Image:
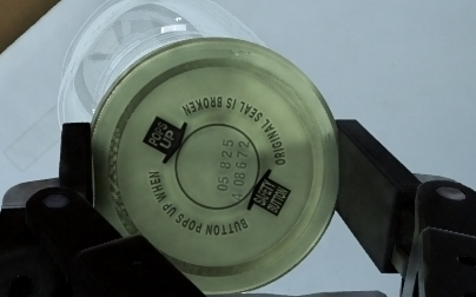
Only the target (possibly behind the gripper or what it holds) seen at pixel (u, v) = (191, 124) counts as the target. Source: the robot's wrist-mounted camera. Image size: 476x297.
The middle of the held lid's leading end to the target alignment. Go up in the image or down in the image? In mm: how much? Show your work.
Leading end at (207, 160), target at (191, 124)
Gap along the axis ≈ 34.8 mm
Pushed straight on, it lands at (184, 133)
Its miss has a component of 8.4 px down in the image
Scale that way ≈ 3.04 px/mm
Offset = 8.4 / 3.04 = 2.8 mm
So: up, 2.8 mm
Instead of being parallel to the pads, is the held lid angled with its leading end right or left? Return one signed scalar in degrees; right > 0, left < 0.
-1
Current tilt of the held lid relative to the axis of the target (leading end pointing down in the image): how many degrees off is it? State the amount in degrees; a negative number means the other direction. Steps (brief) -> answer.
Leading end at (207, 160)
10 mm back along its center line: (216, 167)
If it were straight, that would be at (215, 170)
The difference has a component of 3.6 px up in the image
At about 3.88 px/mm, that's 3.6 / 3.88 = 0.9 mm
Its back end leans asin(0.9 / 10) = 5° that way, so its leading end points down in the image
So: 5
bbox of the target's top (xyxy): [100, 34, 281, 213]
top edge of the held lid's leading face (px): (206, 37)
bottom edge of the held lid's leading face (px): (207, 283)
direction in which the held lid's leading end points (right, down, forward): [-0.05, 0.00, 1.00]
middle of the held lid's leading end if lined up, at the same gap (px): (215, 150)
